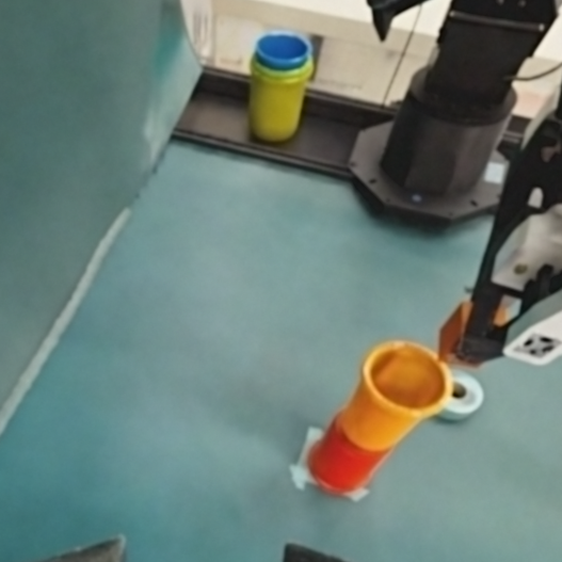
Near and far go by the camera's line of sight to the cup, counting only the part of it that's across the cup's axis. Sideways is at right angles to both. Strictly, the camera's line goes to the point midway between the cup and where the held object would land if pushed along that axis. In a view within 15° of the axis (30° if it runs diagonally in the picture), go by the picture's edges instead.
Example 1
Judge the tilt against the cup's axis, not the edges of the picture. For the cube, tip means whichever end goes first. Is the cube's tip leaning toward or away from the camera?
It's leaning away from the camera.

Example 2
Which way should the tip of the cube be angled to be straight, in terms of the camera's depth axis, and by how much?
Toward the camera, 4°

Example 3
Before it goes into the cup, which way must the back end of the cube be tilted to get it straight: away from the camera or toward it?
The back end must be tilted 4° away from the camera.

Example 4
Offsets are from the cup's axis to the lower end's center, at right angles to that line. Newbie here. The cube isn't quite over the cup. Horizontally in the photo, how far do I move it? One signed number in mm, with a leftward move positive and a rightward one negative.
+14.0 mm

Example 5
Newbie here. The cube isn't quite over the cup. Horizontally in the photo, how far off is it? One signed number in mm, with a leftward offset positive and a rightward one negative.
-14.0 mm

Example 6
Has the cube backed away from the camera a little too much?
Yes
